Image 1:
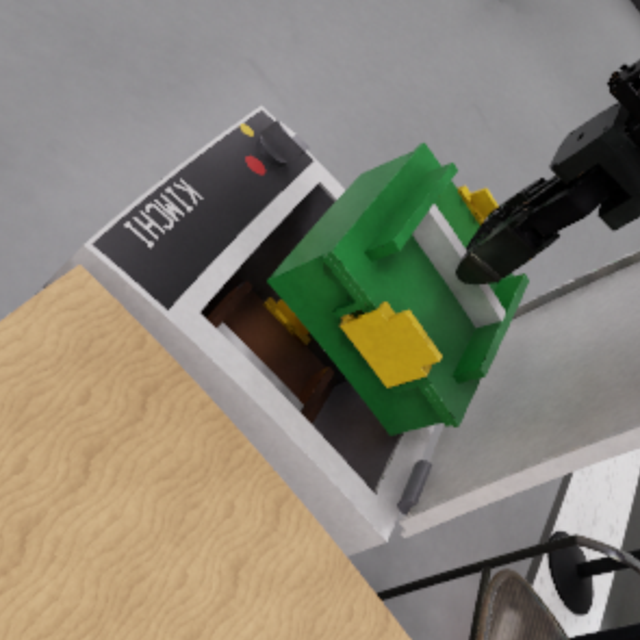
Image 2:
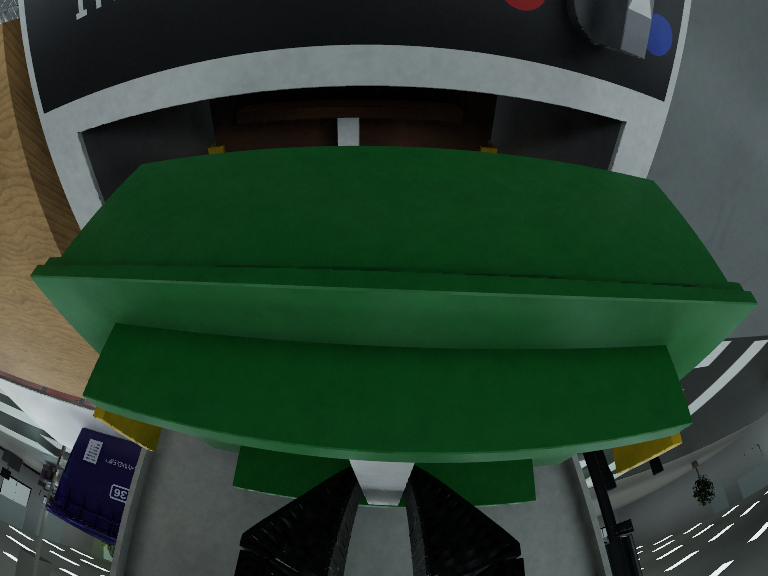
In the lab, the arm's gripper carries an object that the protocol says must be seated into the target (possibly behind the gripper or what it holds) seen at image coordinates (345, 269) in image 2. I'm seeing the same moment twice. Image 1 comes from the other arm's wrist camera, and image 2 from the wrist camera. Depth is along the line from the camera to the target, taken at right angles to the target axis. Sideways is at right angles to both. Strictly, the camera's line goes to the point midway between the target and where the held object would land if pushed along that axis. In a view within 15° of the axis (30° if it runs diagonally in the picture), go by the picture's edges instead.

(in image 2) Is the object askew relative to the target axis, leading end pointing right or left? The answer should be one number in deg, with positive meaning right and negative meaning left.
5
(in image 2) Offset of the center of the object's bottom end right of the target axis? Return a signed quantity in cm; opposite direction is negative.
2.23
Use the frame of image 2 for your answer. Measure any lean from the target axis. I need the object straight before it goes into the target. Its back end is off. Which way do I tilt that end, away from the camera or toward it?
Toward the camera.
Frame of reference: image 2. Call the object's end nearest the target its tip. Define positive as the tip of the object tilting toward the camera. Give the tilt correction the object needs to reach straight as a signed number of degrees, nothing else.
-6
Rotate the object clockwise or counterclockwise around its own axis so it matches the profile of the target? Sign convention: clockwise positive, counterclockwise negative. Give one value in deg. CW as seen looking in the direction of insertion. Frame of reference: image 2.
1
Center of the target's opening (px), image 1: (346, 319)
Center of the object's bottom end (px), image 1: (375, 294)
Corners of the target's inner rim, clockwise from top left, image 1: (319, 181), (450, 330), (375, 495), (199, 312)
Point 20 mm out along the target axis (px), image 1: (366, 308)
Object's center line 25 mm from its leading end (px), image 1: (402, 285)
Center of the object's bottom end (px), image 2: (392, 298)
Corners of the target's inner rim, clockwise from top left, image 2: (76, 132), (626, 121), (527, 361), (184, 364)
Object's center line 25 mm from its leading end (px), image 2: (390, 346)
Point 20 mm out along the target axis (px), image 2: (343, 297)
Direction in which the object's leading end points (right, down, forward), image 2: [0.05, -0.75, 0.66]
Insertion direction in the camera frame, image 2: [-0.04, -0.68, 0.73]
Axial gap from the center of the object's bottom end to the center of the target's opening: 2.14 cm
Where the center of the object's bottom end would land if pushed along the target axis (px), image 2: (389, 268)
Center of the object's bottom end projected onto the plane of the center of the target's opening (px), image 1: (354, 306)
